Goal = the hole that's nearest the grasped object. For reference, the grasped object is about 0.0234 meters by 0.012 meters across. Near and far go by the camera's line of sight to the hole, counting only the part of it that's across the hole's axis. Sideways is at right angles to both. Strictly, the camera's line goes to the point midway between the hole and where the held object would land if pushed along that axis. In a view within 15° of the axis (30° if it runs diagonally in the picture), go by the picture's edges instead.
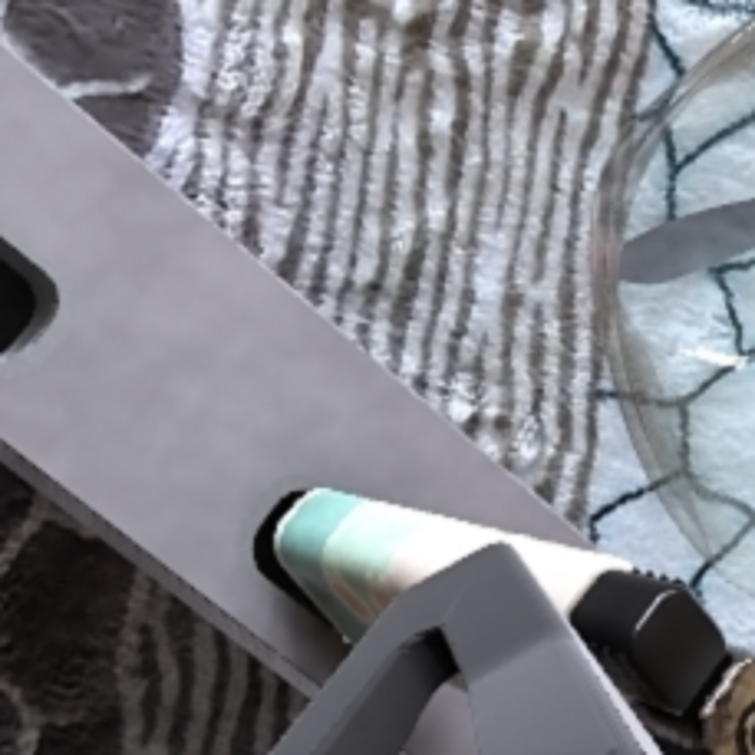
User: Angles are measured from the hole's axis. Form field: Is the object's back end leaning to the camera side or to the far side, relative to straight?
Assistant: The back end leans 5.2° to the far side.

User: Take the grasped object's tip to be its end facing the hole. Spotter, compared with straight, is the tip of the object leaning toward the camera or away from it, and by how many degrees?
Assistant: Toward the camera, 5.2°

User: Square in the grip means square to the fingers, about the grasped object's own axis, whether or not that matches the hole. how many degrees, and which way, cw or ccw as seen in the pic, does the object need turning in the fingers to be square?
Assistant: 1.8° cw

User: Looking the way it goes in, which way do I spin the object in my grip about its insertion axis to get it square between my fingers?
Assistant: Clockwise

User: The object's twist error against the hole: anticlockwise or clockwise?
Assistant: The twist error is clockwise.

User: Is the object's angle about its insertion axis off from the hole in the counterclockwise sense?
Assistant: No.
